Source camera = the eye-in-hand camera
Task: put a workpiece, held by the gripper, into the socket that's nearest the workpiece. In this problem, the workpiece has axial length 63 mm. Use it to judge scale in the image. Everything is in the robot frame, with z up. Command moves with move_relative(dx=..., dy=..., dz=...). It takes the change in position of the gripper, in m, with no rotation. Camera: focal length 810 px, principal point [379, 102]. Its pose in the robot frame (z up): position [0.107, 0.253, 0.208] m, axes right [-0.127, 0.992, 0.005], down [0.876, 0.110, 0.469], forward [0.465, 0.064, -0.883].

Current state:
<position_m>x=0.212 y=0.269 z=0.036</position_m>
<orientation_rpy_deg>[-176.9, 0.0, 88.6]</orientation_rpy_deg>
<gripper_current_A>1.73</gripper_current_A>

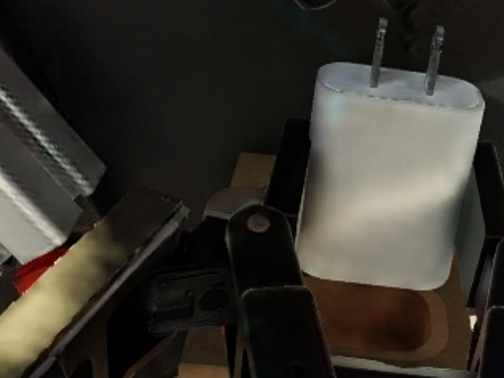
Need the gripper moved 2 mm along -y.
move_relative(dx=0.000, dy=-0.002, dz=0.000)
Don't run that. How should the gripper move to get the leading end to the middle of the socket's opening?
move_relative(dx=0.014, dy=-0.003, dz=0.004)
